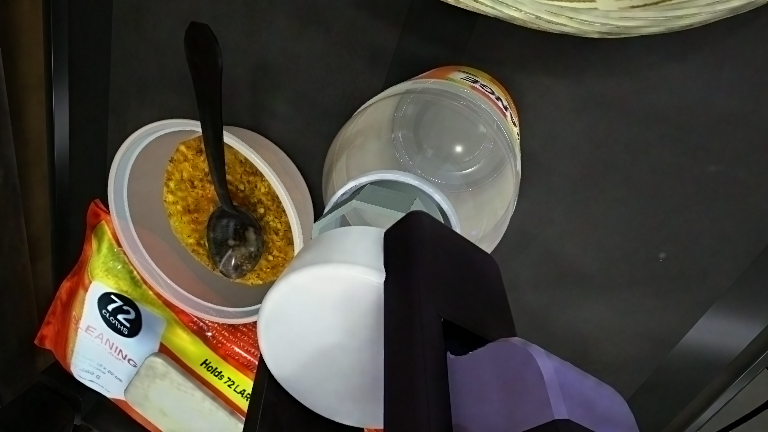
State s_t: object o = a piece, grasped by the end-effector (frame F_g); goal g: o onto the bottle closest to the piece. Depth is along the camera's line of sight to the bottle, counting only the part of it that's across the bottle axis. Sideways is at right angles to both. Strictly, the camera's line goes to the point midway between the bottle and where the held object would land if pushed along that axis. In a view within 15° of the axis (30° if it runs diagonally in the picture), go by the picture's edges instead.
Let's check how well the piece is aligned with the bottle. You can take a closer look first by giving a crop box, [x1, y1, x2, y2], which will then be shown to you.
[210, 130, 490, 410]
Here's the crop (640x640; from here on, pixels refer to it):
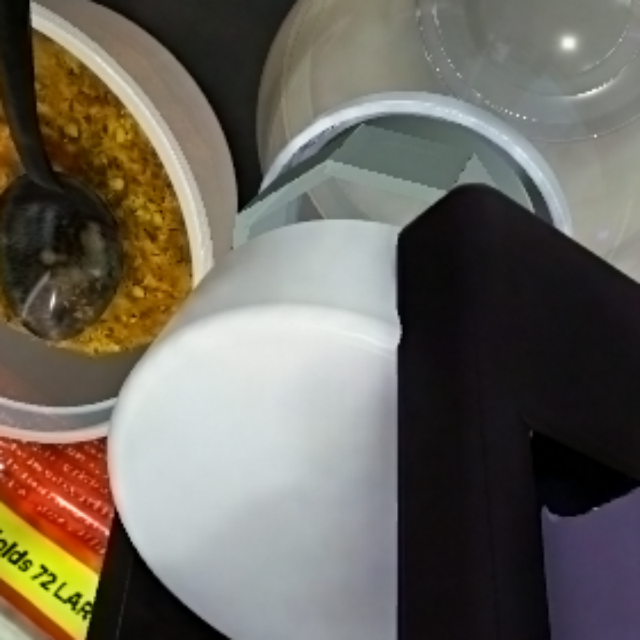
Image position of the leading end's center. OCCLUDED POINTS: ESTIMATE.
(367,401)
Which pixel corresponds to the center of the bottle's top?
(363,309)
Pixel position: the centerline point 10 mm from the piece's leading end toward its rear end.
(332,481)
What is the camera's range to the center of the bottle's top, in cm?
9.2 cm
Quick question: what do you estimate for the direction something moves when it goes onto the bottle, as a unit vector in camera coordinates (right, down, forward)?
[0.27, -0.38, 0.88]
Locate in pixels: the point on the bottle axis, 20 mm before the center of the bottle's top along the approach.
(280,440)
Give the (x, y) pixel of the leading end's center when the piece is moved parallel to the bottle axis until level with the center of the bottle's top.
(398,344)
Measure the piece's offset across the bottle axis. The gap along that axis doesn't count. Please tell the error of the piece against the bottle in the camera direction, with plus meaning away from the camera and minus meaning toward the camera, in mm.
+1 mm
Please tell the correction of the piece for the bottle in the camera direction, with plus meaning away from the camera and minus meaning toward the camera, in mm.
-1 mm
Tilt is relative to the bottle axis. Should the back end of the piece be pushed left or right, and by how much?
Left, 3°
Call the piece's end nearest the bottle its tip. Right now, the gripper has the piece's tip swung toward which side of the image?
Left
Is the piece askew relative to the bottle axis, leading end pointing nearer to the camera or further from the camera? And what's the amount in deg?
0°
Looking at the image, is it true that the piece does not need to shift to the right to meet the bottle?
Yes
